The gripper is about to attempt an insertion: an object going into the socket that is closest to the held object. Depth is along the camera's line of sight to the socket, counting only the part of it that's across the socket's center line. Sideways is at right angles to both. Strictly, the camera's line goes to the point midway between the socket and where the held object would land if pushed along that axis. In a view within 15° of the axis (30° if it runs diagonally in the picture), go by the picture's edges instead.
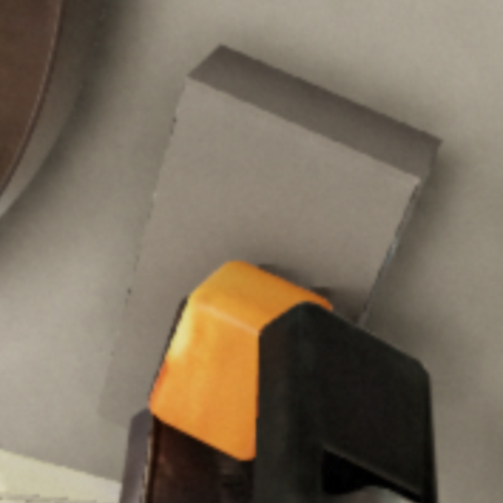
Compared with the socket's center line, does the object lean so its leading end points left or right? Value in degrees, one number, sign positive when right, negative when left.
8.7
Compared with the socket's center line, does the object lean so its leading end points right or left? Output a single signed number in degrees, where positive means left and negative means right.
-8.7
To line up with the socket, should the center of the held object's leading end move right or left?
left
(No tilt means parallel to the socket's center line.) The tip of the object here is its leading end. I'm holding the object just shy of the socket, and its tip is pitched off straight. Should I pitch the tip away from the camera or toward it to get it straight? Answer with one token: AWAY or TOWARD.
TOWARD
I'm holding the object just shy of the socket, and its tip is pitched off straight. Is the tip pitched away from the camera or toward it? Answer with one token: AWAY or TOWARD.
AWAY
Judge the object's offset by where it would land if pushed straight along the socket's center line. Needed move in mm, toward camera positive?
-11.2 mm
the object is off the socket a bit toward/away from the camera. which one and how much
toward, 11.2 mm
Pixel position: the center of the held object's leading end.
[260, 338]
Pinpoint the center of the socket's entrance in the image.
[221, 373]
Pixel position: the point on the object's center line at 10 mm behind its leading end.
[225, 370]
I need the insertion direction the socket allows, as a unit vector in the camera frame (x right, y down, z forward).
[0.36, -0.49, 0.80]
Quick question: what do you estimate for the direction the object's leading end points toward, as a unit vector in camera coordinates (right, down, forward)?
[0.45, -0.35, 0.82]
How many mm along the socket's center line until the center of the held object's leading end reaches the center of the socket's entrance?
2.5 mm
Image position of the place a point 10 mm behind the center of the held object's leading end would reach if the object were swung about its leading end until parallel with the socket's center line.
[232, 381]
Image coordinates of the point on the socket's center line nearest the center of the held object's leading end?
[214, 384]
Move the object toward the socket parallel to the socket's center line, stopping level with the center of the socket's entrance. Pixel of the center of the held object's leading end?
[267, 327]
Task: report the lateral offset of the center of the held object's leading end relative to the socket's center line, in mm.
11.3 mm
